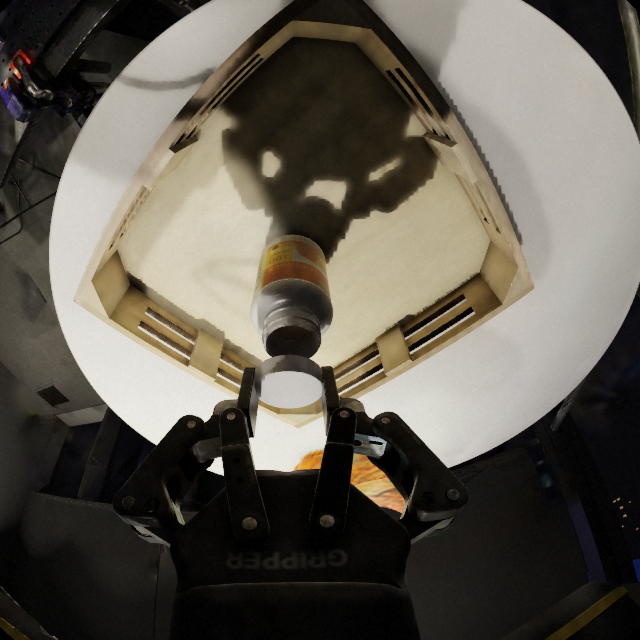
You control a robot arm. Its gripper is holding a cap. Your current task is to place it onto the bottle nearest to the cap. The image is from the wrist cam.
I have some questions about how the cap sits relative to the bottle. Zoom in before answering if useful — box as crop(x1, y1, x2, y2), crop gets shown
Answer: crop(220, 300, 350, 430)
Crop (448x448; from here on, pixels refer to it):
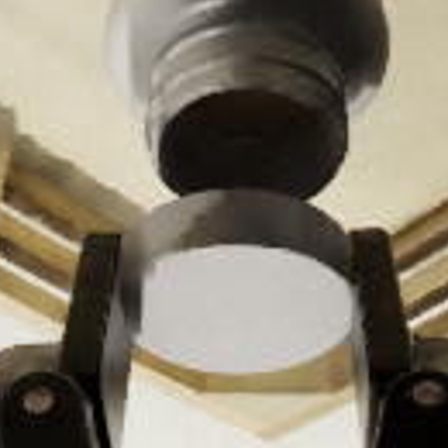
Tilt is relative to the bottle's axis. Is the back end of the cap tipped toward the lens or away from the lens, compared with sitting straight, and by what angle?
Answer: Away from the lens, 3°
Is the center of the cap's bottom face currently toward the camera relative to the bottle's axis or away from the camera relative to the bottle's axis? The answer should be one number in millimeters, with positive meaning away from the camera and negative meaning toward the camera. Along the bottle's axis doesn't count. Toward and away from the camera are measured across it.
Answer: +8.0
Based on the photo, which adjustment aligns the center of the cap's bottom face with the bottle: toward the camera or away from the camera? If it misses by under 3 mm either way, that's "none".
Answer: Toward
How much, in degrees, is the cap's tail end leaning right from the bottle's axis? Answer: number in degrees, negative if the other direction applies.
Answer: 0
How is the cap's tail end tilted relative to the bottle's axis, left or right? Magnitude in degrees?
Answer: 0 deg
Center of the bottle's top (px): (246,154)
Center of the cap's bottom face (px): (237,262)
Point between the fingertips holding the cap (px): (237,268)
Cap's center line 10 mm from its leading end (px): (237,311)
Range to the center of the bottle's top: 18.9 cm
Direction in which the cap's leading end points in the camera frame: [-0.07, -0.70, 0.71]
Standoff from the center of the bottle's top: 18.4 mm
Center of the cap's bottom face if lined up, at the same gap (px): (246,233)
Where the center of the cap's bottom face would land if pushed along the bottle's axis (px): (237,184)
